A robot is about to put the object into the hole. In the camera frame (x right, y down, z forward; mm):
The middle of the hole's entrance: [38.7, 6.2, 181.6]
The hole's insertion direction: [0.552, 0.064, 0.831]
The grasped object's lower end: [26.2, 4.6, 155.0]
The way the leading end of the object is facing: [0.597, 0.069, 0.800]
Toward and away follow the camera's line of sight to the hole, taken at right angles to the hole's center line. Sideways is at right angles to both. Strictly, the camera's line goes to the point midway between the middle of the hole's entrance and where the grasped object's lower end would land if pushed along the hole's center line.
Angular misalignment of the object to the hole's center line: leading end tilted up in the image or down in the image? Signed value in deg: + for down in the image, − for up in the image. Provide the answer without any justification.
0
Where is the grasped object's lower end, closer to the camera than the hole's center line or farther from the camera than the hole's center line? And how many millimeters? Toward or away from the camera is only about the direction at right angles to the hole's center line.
closer, 4.3 mm
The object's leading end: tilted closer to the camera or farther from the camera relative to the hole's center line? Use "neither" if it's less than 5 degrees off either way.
neither
